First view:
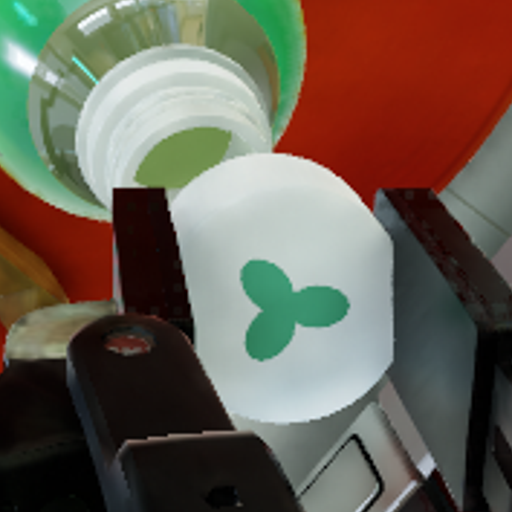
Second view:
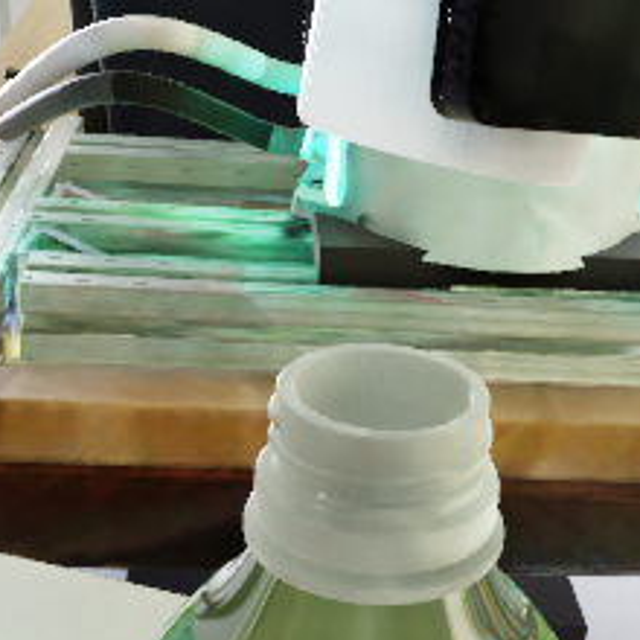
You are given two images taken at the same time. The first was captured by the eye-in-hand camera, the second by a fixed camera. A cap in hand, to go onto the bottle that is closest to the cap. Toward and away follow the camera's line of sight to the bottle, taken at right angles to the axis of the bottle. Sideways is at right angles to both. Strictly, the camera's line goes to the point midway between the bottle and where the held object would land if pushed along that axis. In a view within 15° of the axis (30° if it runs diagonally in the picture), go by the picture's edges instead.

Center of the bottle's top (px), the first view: x=198, y=190
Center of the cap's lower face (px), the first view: x=264, y=262
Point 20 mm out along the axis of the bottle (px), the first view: x=231, y=257
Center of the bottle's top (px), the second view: x=383, y=387
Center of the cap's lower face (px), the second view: x=438, y=153
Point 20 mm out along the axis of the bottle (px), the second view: x=394, y=220
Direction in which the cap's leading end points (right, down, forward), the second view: [-0.22, 0.90, 0.37]
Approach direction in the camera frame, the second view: [-0.09, 0.83, 0.55]
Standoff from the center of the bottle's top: 27.8 mm
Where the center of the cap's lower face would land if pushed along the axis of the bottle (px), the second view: x=418, y=392
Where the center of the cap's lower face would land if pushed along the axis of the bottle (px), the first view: x=214, y=168

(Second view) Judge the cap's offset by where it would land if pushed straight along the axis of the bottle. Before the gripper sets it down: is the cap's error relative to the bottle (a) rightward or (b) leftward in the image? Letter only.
a

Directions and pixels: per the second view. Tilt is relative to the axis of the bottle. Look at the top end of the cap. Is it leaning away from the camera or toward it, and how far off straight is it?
Away from the camera, 11 degrees

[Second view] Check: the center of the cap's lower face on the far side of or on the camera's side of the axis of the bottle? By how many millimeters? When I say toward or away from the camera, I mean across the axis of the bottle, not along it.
0.5 mm to the camera's side

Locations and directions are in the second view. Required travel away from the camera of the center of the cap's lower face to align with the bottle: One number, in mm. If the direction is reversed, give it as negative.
0.5

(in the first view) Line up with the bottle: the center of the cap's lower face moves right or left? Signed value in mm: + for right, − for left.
-3.6

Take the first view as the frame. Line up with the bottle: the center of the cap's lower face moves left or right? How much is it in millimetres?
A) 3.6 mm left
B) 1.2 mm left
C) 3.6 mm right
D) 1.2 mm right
A
